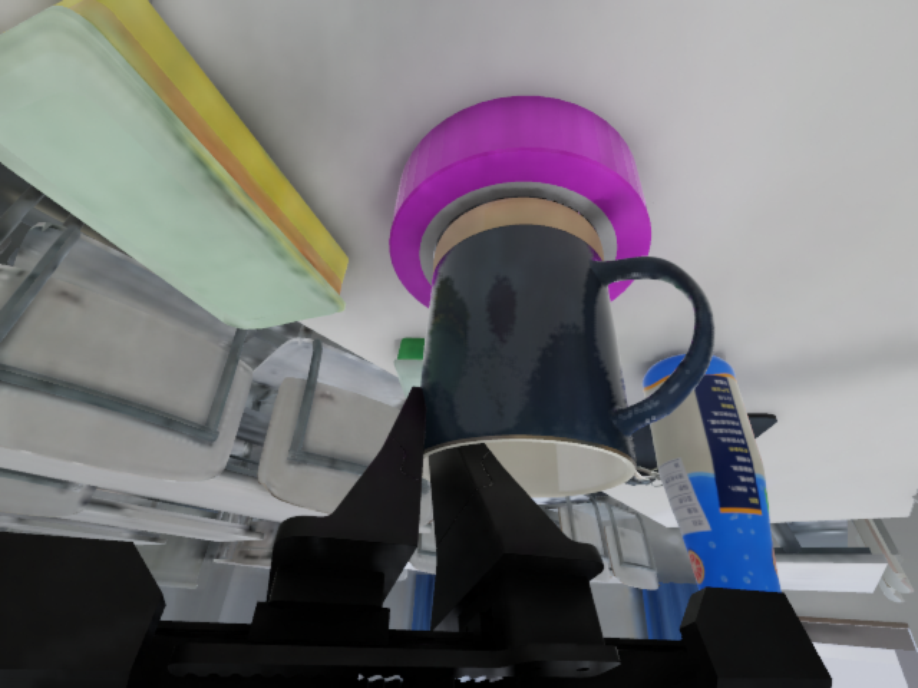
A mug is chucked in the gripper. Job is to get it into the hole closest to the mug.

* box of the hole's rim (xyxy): [433, 195, 601, 311]
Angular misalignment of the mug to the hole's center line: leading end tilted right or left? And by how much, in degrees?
0 degrees
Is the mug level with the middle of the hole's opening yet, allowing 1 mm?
no
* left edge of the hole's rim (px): (434, 266)
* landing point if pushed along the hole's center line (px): (516, 250)
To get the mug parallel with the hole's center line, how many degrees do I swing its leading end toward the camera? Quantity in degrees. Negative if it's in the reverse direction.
-1
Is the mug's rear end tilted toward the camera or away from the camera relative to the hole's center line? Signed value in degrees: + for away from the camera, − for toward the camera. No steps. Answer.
+1
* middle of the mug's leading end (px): (516, 257)
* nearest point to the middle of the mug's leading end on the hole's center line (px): (515, 270)
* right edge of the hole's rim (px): (600, 259)
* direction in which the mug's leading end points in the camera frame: [0.05, -0.86, 0.51]
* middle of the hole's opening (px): (515, 262)
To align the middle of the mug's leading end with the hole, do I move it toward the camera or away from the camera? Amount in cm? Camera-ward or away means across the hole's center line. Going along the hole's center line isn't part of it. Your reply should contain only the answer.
away, 0.90 cm
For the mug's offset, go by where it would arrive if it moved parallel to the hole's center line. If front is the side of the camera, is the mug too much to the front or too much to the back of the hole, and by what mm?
Too much to the front, 9.0 mm.
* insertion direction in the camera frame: [0.06, -0.85, 0.53]
